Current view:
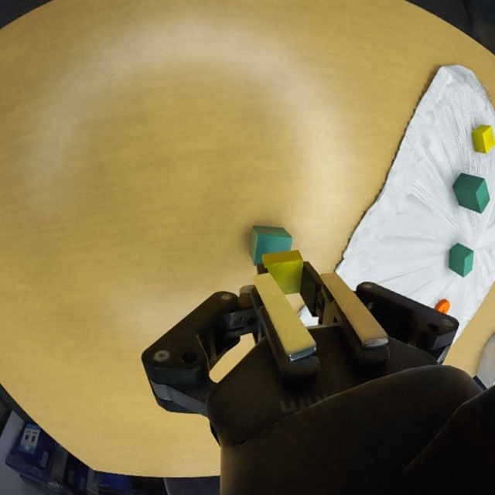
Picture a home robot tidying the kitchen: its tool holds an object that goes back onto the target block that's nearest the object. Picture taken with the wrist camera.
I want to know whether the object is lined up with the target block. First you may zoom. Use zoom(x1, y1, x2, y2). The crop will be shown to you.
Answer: zoom(230, 200, 330, 300)
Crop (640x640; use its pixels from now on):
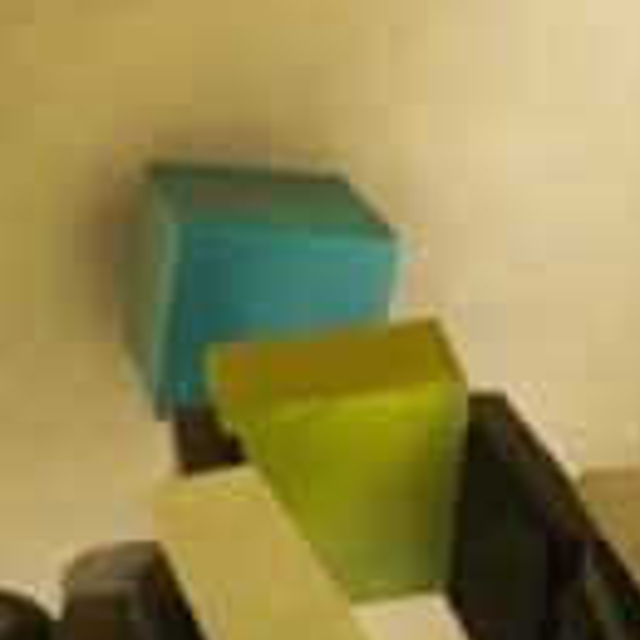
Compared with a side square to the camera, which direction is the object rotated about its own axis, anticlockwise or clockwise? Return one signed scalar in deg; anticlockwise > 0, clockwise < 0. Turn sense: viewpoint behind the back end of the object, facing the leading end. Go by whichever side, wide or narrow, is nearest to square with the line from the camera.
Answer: -11
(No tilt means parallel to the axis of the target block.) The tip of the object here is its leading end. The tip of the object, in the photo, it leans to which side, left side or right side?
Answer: right
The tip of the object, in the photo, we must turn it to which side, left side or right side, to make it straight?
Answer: left
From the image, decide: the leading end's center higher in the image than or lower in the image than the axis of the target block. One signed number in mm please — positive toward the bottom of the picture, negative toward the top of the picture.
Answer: -1
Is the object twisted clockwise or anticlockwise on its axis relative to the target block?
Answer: Anticlockwise
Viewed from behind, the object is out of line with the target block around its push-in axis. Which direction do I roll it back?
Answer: Clockwise
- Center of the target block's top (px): (279, 331)
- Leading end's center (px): (330, 434)
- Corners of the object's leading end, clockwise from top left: (204, 345), (438, 313), (445, 515), (226, 546)
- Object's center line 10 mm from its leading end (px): (344, 481)
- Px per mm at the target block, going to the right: 7.5
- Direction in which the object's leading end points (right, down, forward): [-0.04, -0.43, 0.90]
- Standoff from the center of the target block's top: 31 mm
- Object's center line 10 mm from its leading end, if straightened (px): (356, 476)
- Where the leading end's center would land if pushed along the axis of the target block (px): (264, 326)
